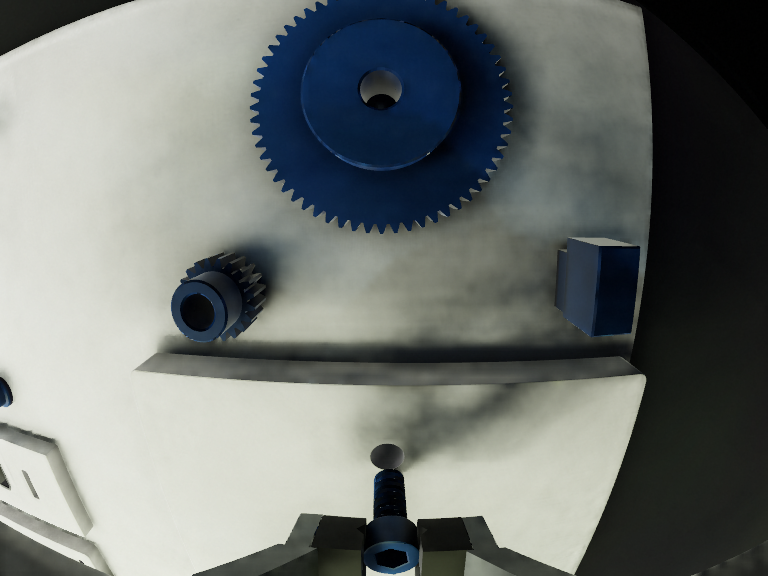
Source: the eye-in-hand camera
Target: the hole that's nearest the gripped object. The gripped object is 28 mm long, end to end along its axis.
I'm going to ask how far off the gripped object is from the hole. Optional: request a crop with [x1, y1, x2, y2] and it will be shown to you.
[290, 386, 480, 576]
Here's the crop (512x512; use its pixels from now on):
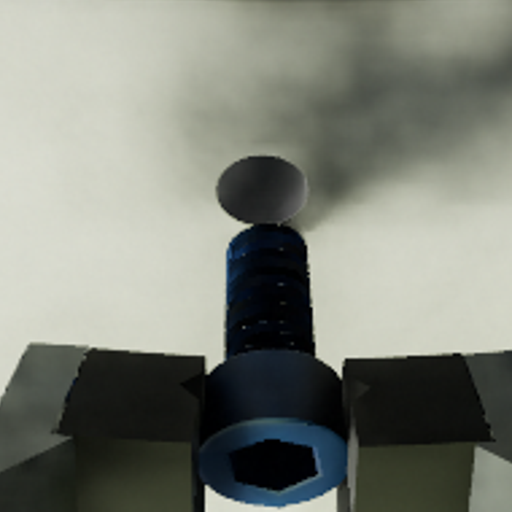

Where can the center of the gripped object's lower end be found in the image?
(266, 250)

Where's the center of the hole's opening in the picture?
(262, 192)

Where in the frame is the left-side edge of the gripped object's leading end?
(225, 250)

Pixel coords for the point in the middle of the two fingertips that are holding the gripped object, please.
(272, 417)

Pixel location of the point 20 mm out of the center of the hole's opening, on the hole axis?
(263, 328)

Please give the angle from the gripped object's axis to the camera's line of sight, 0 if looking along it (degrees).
41°

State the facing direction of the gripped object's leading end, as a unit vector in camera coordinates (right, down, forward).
[-0.01, -0.23, 0.97]

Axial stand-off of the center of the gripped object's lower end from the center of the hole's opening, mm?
4.3 mm

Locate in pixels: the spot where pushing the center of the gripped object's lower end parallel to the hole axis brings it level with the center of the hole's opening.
(266, 223)

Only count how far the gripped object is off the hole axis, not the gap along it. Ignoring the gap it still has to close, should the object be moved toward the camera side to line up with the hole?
Yes

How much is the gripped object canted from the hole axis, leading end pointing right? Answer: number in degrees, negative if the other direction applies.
-1
